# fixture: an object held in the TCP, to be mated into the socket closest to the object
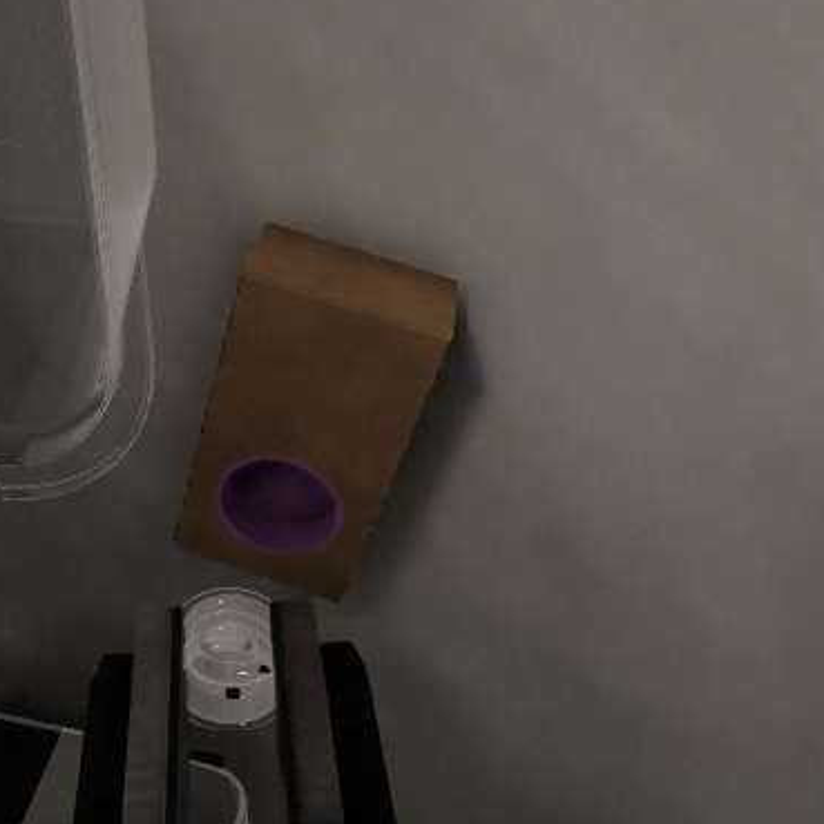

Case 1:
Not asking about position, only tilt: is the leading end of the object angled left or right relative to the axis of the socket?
left
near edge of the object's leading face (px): (244, 584)
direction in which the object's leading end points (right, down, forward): [0.05, -0.46, 0.89]

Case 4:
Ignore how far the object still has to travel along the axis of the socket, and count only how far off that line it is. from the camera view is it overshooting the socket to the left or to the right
to the left

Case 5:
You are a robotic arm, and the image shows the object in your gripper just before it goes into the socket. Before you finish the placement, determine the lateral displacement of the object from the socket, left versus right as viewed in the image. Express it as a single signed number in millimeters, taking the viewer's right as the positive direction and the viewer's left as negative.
-1.3 mm
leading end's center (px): (232, 629)

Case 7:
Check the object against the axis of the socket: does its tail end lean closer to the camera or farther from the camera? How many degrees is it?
closer, 5.8°

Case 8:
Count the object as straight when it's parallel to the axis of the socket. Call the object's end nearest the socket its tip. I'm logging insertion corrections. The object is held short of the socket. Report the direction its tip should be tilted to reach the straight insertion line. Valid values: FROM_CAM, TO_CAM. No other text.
TO_CAM
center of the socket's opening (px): (277, 507)
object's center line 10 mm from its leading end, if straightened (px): (216, 681)

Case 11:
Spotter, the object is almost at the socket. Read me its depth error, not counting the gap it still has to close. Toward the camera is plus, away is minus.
-3.5 mm

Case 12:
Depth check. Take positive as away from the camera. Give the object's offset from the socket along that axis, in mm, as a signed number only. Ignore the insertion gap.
+3.5
